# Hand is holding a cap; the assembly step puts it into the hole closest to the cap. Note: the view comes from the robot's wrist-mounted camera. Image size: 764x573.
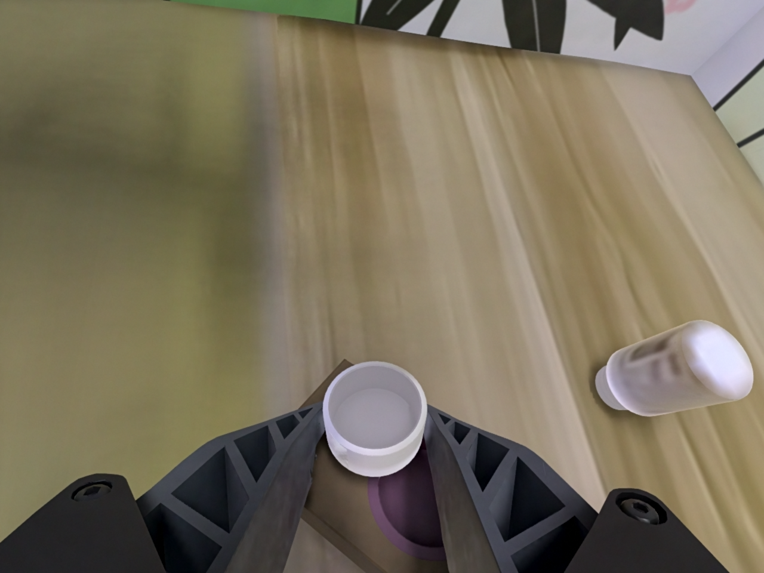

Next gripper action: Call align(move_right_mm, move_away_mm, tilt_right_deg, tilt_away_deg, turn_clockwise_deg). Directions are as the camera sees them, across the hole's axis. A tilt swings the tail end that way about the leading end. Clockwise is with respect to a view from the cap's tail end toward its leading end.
align(19.4, -6.1, 3, 0, 0)

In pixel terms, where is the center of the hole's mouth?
(429, 487)

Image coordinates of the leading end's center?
(374, 428)

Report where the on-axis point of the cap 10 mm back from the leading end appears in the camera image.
(375, 411)

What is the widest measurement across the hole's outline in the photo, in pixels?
112

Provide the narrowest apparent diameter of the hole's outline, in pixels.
98

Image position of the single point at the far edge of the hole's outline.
(439, 440)

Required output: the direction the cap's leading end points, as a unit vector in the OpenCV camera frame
[-0.02, 0.72, 0.70]

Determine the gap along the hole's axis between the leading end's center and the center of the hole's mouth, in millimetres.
12.1

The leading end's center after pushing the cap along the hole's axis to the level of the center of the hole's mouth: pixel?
(372, 446)
